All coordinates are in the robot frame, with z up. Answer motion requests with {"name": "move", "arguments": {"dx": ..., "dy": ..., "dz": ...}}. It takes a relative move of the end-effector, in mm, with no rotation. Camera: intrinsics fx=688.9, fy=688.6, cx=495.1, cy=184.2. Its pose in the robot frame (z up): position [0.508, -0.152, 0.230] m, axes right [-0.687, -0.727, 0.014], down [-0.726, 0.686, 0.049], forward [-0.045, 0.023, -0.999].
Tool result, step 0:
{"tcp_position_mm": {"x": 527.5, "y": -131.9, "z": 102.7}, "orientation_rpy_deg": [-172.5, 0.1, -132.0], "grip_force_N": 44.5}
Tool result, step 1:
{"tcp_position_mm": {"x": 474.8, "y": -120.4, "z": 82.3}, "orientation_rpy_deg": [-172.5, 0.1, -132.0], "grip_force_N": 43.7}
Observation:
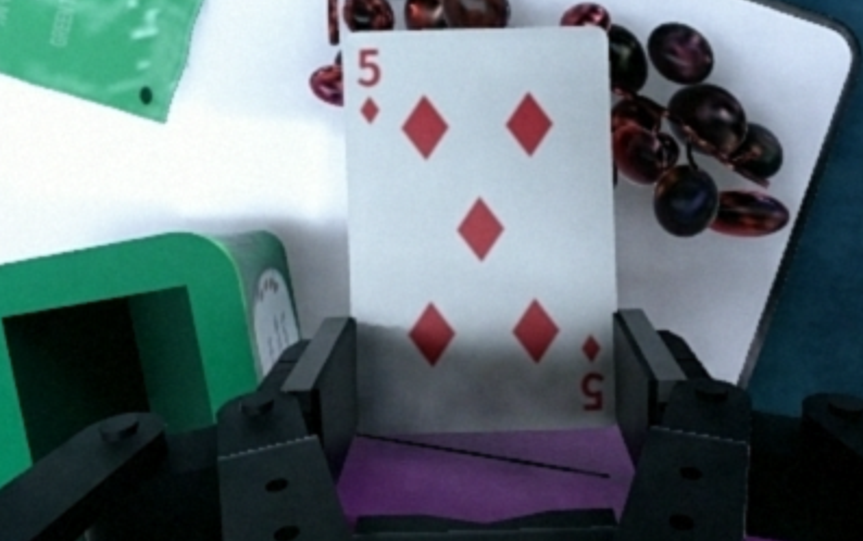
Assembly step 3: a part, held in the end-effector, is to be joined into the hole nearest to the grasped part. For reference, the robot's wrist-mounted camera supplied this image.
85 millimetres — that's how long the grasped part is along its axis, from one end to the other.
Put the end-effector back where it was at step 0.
{"name": "move", "arguments": {"dx": 52.7, "dy": -11.5, "dz": 20.4}}

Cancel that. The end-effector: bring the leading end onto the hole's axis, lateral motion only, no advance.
{"name": "move", "arguments": {"dx": -0.2, "dy": -0.2, "dz": -6.8}}

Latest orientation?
[-172.5, 0.1, -132.0]
